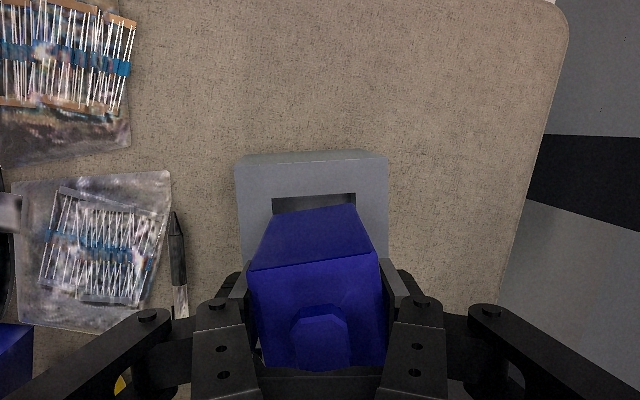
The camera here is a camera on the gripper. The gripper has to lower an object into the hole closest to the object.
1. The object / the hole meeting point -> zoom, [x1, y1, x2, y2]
[210, 160, 450, 400]
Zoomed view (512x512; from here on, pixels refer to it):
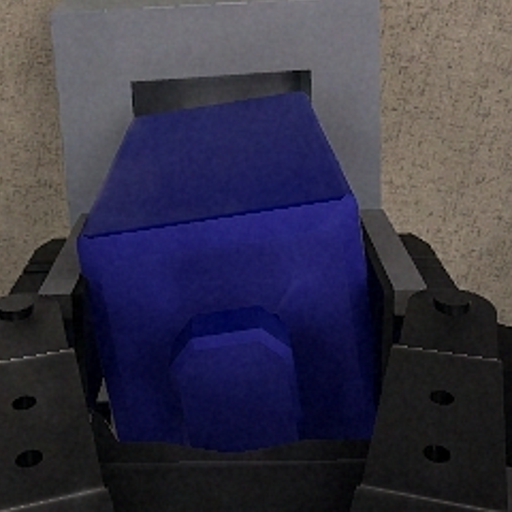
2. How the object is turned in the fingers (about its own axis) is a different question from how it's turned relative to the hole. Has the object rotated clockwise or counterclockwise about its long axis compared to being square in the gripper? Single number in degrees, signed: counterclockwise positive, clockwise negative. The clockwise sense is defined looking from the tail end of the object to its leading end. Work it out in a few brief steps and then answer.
Across its leading end, its midline runs from [146, 199] to [317, 173]
Square in the fingers, that would run from [145, 188] to [318, 184]
So it's rolled about 8° counterclockwise
Final answer: 8
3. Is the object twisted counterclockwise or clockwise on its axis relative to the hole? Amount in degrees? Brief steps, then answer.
Across its leading end, its midline runs from [146, 199] to [317, 173]
Matched to the hole, that would run from [145, 190] to [318, 182]
So it's rolled about 6° counterclockwise
Final answer: Counterclockwise, 6°
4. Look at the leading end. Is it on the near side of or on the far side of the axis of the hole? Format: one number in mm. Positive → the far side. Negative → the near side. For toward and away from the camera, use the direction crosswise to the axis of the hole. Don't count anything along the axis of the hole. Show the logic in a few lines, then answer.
Leading end at [232, 186], hole at [226, 162]
Gap along the axis ≈ 17.6 mm
Pushed straight in, it lands at [224, 165]
Its miss has a component of 2.8 px to the far side
Scale that way ≈ 3.43 px/mm
Offset = 2.8 / 3.43 = 0.8 mm
Final answer: 0.8
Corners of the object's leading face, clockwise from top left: [130, 116], [305, 89], [329, 253], [161, 279]
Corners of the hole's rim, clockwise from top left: [129, 81], [311, 68], [316, 237], [143, 253]
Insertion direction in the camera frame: [-0.12, -0.20, 0.97]
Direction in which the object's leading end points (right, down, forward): [-0.01, -0.20, 0.98]
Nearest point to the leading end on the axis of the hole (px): [233, 182]
